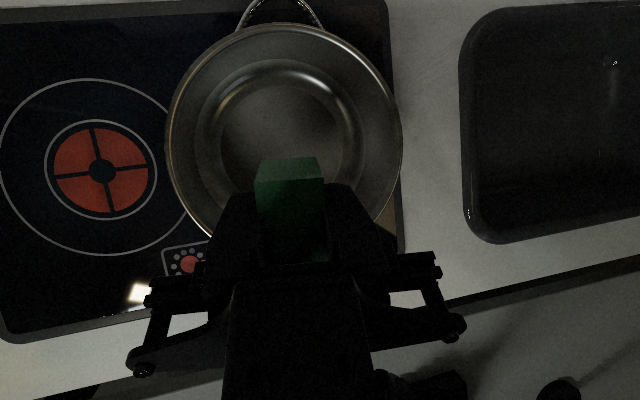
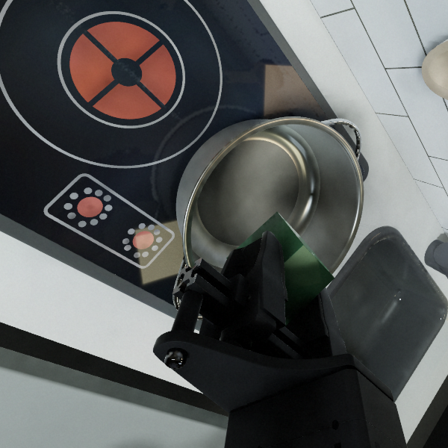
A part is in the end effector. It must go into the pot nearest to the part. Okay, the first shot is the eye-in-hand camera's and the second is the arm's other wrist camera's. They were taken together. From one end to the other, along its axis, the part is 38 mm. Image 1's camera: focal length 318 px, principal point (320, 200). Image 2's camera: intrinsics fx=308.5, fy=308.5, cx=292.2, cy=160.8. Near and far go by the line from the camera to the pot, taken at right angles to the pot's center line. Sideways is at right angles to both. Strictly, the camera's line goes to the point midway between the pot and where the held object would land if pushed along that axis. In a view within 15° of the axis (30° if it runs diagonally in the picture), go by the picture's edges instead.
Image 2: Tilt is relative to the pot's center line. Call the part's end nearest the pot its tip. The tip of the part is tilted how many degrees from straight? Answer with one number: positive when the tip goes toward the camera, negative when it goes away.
-8°

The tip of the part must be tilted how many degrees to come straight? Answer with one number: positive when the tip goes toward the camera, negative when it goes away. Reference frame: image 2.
+8°

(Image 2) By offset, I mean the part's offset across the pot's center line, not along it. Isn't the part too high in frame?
No

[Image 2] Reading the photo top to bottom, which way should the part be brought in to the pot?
Toward the top

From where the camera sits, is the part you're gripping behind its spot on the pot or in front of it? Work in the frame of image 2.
In front

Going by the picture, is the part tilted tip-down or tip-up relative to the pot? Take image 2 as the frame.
tip-up
